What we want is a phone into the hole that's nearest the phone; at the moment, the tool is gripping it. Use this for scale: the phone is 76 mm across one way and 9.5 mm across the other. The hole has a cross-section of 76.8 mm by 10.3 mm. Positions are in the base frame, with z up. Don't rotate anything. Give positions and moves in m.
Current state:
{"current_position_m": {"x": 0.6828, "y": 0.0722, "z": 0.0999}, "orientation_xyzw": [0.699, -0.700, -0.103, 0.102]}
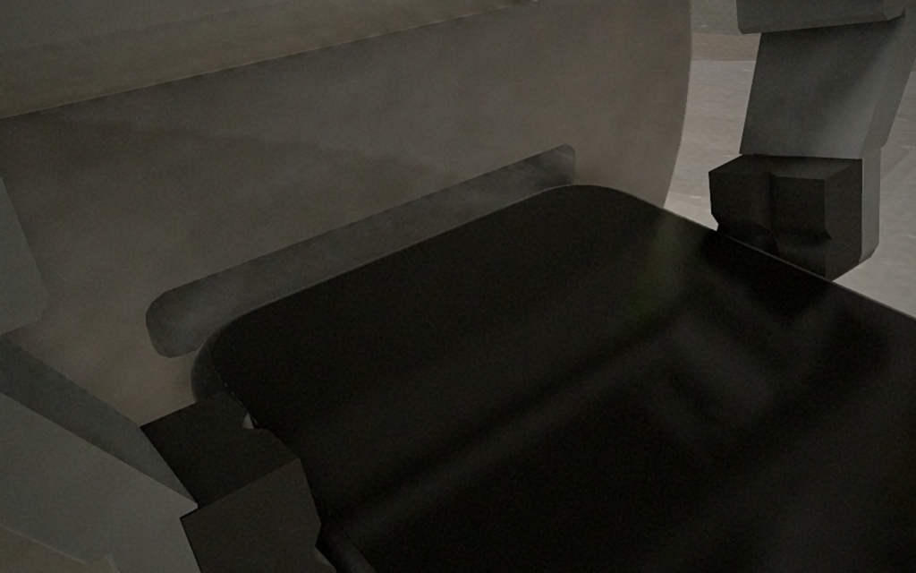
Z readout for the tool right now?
0.0999

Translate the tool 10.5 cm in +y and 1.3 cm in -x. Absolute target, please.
{"x": 0.6698, "y": 0.1772, "z": 0.0999}

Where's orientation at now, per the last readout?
[0.699, -0.700, -0.103, 0.102]
